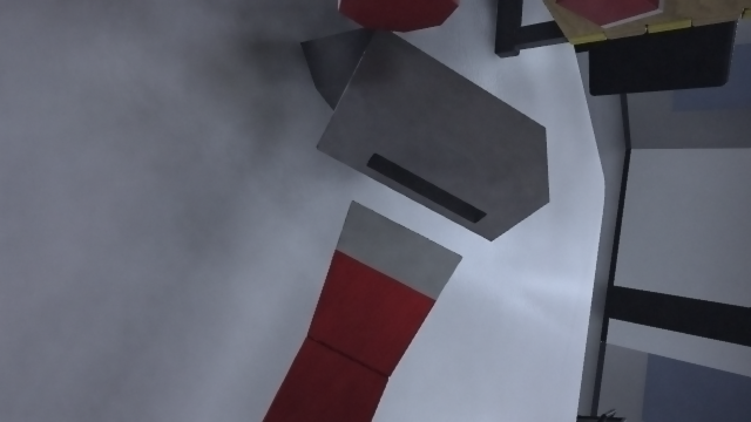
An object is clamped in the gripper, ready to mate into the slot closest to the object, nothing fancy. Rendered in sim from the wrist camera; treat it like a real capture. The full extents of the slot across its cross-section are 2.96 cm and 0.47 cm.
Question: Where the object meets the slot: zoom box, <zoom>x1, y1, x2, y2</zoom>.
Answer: <zoom>270, 62, 630, 422</zoom>
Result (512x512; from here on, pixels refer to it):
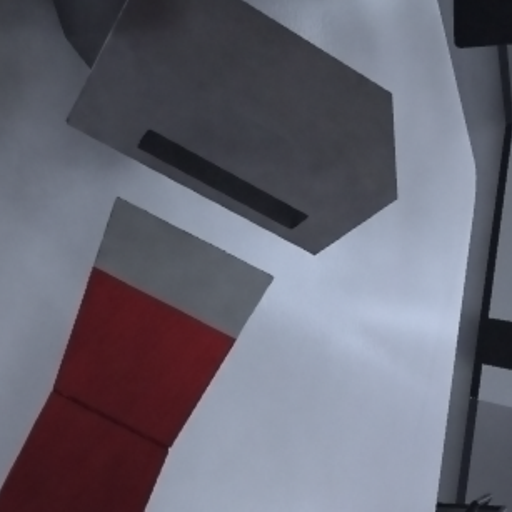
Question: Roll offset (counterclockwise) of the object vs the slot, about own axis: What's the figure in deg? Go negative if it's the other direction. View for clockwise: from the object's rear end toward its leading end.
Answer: 10
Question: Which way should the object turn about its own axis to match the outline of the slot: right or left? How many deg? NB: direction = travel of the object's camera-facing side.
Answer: Right, 10°
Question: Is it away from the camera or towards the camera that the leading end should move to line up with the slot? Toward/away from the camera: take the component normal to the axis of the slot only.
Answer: Towards
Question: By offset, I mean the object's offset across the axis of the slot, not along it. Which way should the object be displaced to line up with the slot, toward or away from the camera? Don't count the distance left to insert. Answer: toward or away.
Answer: toward
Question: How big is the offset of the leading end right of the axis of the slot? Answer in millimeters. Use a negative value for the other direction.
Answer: -2.7
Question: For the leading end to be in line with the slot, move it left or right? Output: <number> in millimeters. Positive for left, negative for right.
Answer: -2.7
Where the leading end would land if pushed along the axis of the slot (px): (201, 204)
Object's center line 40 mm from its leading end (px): (76, 492)
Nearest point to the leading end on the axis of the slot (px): (216, 216)
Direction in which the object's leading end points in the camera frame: [0.42, -0.81, 0.41]
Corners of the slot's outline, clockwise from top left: (148, 128), (309, 216), (291, 230), (135, 146)
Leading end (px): (193, 238)
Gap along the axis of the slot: 7.4 mm
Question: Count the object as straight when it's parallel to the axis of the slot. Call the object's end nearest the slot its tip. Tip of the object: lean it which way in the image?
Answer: Left
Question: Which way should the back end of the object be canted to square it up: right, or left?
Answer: It should be canted right.
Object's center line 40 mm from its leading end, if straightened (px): (130, 505)
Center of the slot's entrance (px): (223, 181)
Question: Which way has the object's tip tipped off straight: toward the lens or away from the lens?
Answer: Toward the lens, by 13°.
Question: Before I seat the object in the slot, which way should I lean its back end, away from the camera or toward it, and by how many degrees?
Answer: Toward the camera, by 13 degrees.
